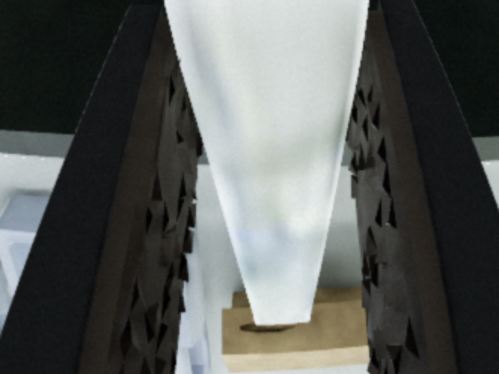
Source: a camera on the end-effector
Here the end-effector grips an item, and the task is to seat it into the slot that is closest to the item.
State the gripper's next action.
Tilt the item's rear end 7° away from the camera, pivoting on its leading end. Shift the item 6 mm left. Then push it straight in.
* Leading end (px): (282, 322)
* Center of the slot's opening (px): (267, 326)
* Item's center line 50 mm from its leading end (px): (281, 295)
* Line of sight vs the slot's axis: 17°
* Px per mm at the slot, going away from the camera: 2.3
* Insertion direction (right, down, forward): [0.06, 0.72, 0.69]
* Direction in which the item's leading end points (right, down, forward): [0.07, 0.63, 0.77]
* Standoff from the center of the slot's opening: 6 mm
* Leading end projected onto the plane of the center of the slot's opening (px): (282, 327)
